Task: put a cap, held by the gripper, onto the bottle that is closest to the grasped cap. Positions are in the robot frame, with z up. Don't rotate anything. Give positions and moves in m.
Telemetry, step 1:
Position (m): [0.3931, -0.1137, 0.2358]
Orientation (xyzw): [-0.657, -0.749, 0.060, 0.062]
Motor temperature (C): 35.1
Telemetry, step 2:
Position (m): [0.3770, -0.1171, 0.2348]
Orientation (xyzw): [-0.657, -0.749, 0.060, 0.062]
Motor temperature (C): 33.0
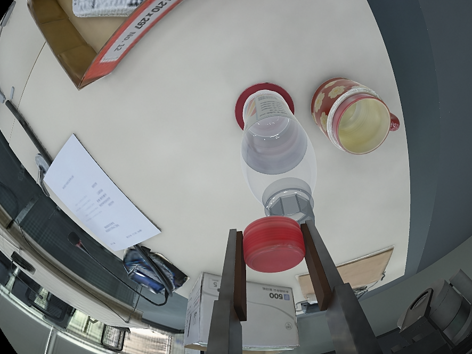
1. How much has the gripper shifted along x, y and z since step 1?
[-0.0161, -0.0034, -0.0010]
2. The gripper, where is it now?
[0.3770, -0.1171, 0.2348]
